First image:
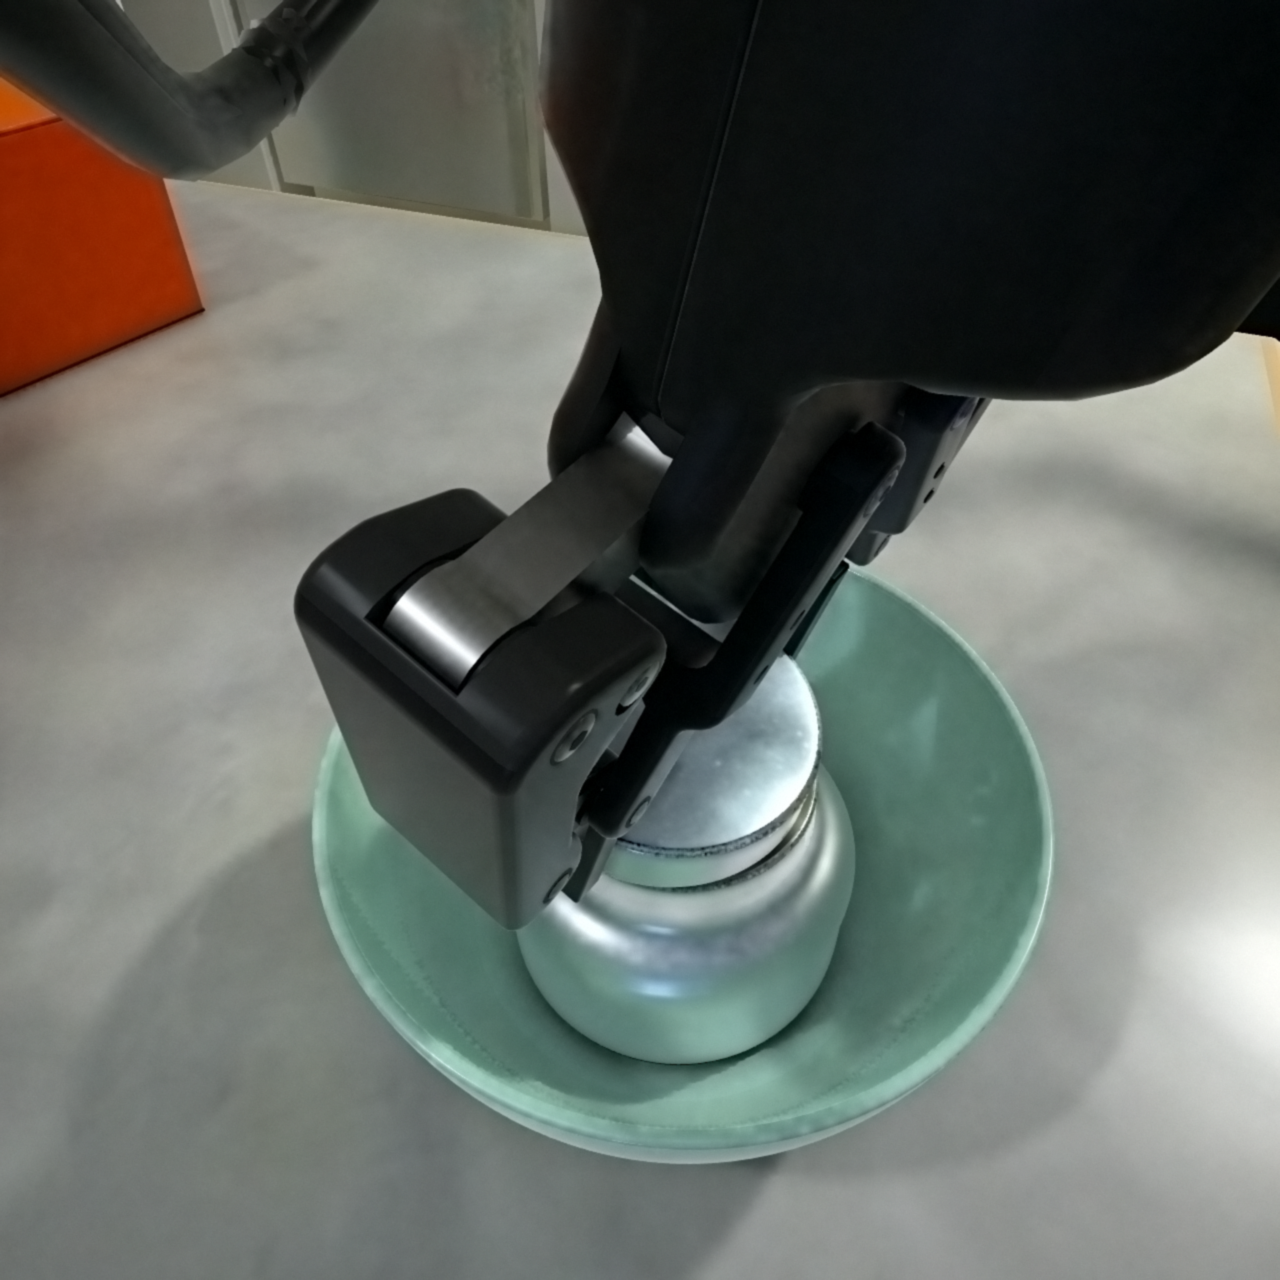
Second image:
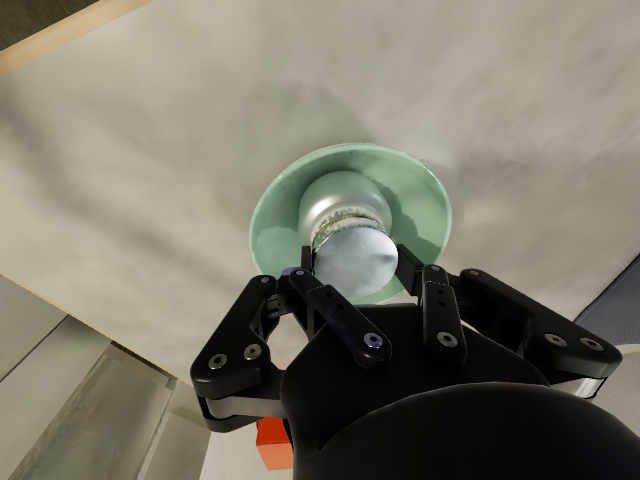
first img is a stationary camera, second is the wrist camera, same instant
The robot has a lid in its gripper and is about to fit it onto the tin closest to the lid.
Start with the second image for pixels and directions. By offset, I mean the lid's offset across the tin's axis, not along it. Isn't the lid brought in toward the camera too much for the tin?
No
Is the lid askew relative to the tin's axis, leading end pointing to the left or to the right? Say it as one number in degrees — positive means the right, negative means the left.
-2
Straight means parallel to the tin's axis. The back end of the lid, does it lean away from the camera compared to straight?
No
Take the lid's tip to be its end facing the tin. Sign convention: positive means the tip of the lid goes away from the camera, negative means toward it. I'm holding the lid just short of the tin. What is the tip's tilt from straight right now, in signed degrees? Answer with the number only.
8
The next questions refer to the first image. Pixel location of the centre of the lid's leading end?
[659, 745]
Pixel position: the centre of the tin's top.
[680, 767]
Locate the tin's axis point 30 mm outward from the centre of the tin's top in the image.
[684, 673]
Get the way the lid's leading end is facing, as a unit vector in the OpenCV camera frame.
[-0.12, 0.62, 0.77]
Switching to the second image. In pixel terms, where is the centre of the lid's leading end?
[352, 255]
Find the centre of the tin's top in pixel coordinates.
[350, 246]
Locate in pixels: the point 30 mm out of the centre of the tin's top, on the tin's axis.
[357, 274]
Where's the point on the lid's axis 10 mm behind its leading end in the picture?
[355, 262]
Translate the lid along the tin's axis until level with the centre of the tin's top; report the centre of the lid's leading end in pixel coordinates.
[351, 251]
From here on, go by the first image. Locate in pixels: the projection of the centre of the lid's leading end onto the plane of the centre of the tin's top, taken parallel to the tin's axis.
[659, 761]
